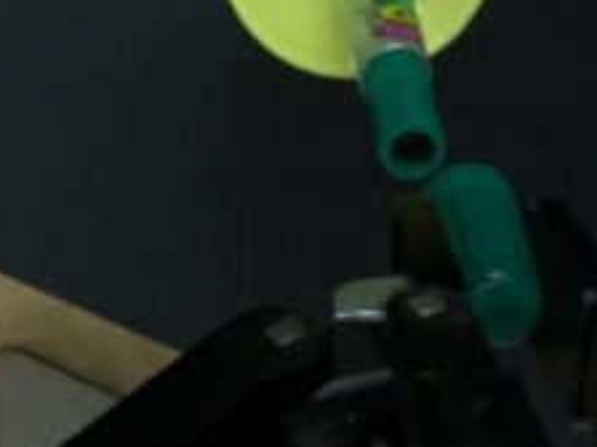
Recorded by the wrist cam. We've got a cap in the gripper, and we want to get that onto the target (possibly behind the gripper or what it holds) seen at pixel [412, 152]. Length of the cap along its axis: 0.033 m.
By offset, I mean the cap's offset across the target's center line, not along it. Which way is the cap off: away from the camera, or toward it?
away
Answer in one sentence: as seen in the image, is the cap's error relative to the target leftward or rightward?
Its error is rightward.
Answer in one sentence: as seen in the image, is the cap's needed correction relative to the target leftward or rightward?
Its needed correction is leftward.
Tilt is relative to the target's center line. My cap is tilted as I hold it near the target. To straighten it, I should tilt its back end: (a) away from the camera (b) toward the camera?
a
